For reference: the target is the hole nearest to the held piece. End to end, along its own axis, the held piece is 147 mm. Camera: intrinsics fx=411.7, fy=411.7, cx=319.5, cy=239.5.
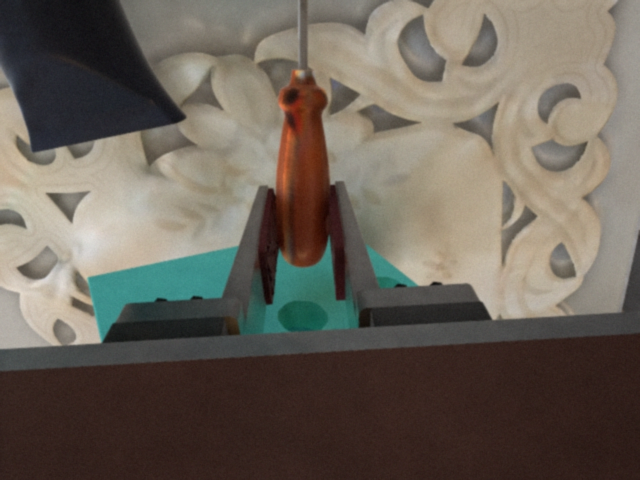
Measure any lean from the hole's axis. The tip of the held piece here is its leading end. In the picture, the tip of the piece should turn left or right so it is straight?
left
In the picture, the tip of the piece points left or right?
right
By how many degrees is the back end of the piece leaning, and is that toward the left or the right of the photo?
5°, toward the left.
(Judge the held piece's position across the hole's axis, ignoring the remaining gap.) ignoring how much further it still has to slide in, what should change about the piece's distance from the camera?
make it farther
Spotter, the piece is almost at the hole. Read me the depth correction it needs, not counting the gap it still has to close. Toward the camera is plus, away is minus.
-3 mm
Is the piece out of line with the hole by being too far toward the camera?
Yes
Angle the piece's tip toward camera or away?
away
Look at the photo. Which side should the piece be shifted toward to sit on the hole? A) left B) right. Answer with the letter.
B
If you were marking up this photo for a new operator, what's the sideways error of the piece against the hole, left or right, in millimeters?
Left, 2 mm
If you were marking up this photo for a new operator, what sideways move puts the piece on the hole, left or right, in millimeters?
Right, 2 mm
